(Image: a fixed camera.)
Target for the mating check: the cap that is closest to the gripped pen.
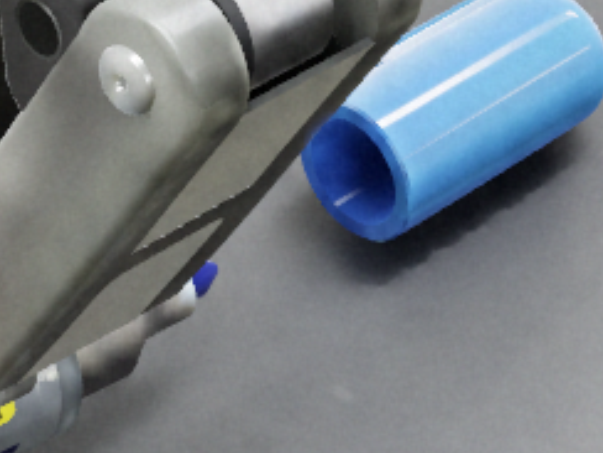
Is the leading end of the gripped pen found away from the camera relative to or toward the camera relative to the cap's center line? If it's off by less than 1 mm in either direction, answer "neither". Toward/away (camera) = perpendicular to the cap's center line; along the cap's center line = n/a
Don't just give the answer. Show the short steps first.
Leading end at (215, 267), cap at (352, 171)
Gap along the axis ≈ 25.5 mm
Pushed straight in, it lands at (377, 169)
Its miss has a component of 22.7 px toward the camera
Scale that way ≈ 5.27 px/mm
Offset = 22.7 / 5.27 = 4.3 mm
Answer: Toward
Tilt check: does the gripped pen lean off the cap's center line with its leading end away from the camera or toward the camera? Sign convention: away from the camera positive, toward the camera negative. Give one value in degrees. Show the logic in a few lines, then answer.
If it were straight, the gripped pen would be seen about 56° from end-on
It's seen about 53° from end-on
Its tail end leans 56 - 53 = 3° toward the camera, so its leading end points away from the camera
Answer: 3
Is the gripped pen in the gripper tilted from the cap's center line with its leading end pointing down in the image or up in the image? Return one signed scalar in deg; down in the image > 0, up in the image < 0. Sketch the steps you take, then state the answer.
Leading end at (215, 267)
10 mm back along its center line: (148, 299)
If it were straight, that would be at (148, 307)
The difference has a component of 7.4 px up in the image
At about 9.36 px/mm, that's 7.4 / 9.36 = 0.8 mm
Its tail end leans asin(0.8 / 10) = 5° that way, so its leading end points down in the image
Answer: 5
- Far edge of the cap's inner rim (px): (323, 189)
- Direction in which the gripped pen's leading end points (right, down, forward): [0.74, -0.33, 0.59]
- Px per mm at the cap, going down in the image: 8.9
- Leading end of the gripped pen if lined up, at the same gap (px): (190, 269)
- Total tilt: 6°
